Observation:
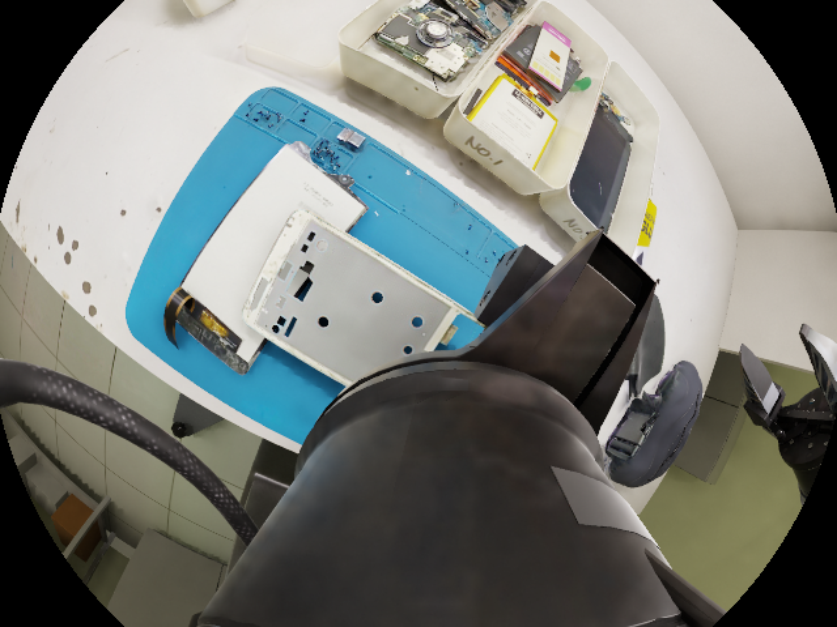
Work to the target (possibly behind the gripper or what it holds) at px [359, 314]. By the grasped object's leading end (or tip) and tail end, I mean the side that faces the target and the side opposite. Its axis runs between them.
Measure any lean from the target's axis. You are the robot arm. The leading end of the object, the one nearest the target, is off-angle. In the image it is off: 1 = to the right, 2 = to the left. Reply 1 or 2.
1
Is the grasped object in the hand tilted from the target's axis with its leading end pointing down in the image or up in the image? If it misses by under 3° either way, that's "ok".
up
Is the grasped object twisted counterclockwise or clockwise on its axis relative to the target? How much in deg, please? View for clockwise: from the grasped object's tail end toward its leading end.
1° counterclockwise
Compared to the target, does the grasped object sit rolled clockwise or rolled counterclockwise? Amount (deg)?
1° counterclockwise
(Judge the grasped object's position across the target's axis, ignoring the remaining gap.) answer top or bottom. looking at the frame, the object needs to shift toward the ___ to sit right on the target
top
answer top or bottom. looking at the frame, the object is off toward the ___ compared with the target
bottom
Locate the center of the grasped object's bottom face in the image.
(376,330)
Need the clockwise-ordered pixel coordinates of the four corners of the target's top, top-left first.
(264,78), (581,304), (456,501), (119,326)
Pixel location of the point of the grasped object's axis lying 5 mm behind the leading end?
(376,333)
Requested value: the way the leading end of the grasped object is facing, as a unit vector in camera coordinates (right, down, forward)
[-0.10, -0.22, 0.97]
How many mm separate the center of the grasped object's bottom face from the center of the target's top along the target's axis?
Hard to tell from nearly end-on: probably 10 to 30 mm. A side view would settle it.
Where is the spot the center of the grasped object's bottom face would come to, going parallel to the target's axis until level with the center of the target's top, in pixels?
(372,324)
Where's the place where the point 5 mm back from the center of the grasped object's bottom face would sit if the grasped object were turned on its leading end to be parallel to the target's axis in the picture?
(377,332)
